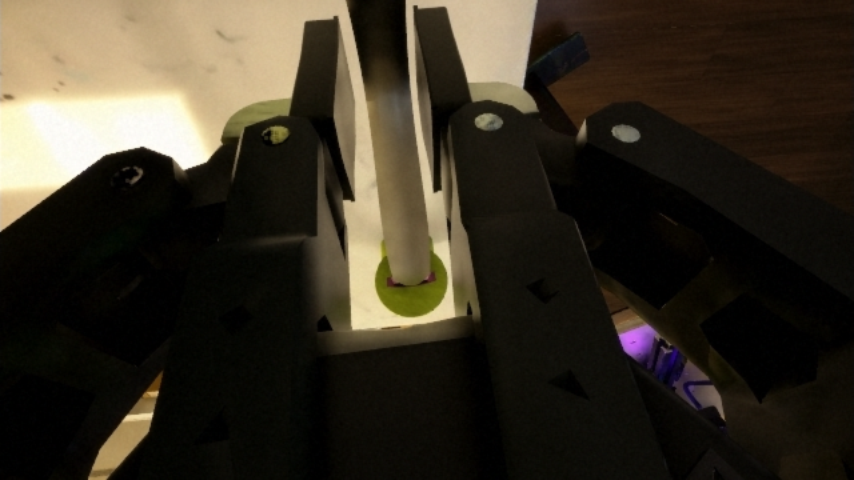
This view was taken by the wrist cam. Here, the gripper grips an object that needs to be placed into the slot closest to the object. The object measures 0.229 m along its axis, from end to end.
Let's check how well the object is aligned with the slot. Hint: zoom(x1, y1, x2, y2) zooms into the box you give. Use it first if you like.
zoom(290, 180, 480, 370)
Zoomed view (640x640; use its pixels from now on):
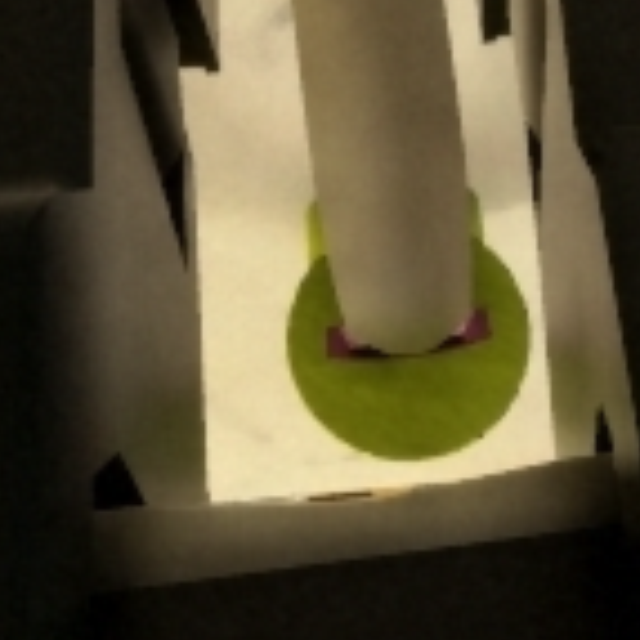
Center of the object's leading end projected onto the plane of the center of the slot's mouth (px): (411, 349)
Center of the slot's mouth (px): (408, 337)

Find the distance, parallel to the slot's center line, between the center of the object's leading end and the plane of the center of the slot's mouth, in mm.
Can't tell exactly from nearly end-on: about 0 to 11 mm. A look from the side would settle it.
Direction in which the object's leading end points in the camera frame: [0.04, 0.60, 0.80]
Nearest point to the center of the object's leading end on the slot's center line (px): (409, 334)

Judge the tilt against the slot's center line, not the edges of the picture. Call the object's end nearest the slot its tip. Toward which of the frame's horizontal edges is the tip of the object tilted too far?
Toward the bottom edge

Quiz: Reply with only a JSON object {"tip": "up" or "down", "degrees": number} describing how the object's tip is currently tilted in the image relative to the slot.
{"tip": "down", "degrees": 25}
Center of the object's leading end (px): (411, 346)

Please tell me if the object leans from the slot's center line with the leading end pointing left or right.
Right
